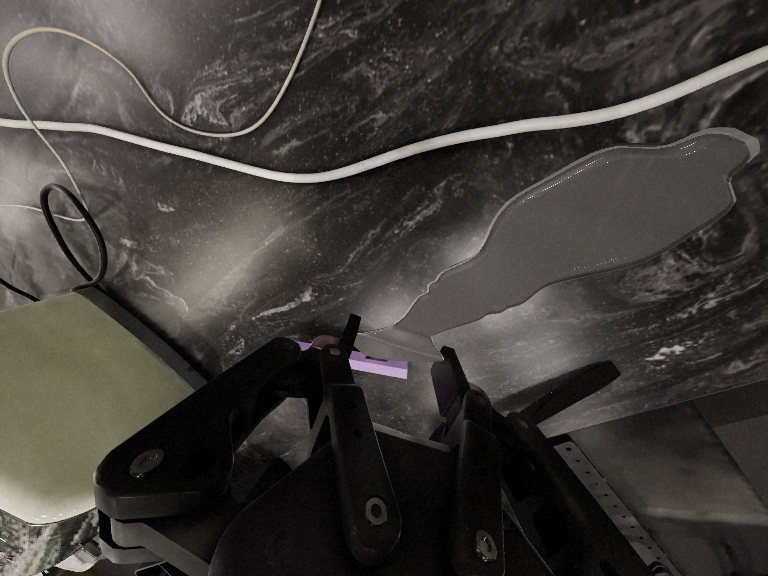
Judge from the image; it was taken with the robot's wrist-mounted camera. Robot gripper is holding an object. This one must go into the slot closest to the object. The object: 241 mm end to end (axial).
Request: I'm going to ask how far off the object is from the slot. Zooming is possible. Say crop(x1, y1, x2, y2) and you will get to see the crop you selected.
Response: crop(300, 310, 400, 410)
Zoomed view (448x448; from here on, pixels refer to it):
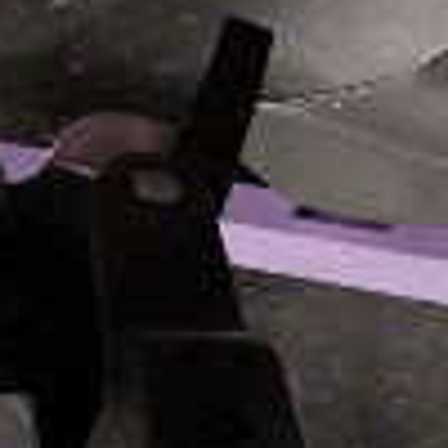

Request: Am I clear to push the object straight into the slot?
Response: Not yet. Tilt the object's back end 12° to the left and 19° away from the viewer, pivoting on its leading end. Shift the object 4.5 mm to the right and 2.7 mm toward the viewer. Then push it straight in.
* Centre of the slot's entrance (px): (341, 219)
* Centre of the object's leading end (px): (319, 208)
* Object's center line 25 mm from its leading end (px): (339, 194)
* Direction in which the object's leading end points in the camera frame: [-0.22, 0.38, 0.90]
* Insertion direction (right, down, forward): [0.05, 0.62, 0.78]
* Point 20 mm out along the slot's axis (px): (334, 184)

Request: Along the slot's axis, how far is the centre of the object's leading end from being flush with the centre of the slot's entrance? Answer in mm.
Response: Unclear from this far: probably 0 to 23 mm. A closer look would settle it.
